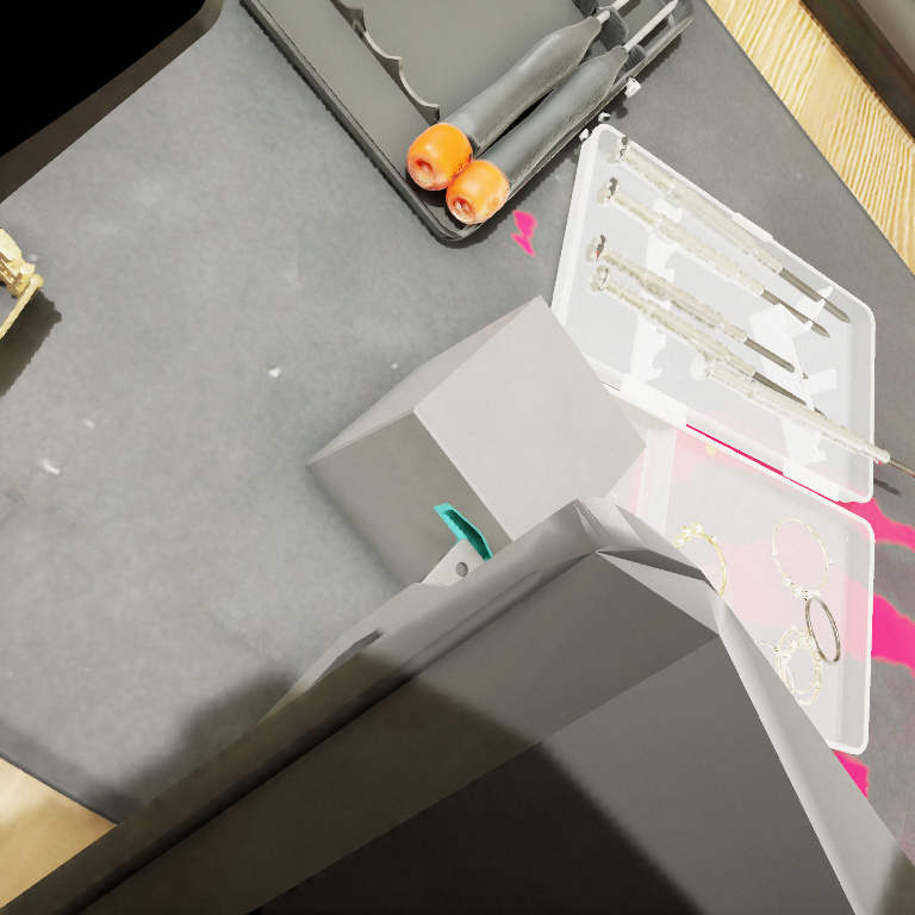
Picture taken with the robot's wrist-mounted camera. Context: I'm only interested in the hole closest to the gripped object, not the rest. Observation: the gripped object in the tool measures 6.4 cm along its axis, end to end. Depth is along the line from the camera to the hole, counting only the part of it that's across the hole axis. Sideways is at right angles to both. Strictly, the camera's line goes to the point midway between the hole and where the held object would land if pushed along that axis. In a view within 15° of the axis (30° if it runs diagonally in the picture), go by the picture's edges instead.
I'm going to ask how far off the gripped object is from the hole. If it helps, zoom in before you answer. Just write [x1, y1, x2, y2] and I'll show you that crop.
[400, 490, 560, 650]
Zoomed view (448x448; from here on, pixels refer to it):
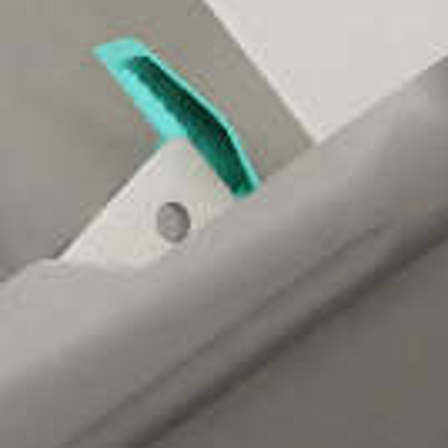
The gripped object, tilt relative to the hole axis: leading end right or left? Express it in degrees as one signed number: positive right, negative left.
0
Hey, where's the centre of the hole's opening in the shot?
(194, 129)
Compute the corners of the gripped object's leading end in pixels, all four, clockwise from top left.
(168, 127), (180, 124), (255, 217), (243, 219)
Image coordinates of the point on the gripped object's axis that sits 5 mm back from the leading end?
(158, 233)
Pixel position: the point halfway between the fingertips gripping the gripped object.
(14, 414)
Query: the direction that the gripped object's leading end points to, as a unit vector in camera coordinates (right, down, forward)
[0.59, -0.60, 0.54]
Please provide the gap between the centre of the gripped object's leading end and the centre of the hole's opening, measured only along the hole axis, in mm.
1.4 mm
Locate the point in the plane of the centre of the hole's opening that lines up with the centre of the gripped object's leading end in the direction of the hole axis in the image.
(227, 155)
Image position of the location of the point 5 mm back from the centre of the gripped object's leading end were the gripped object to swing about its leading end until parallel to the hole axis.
(158, 232)
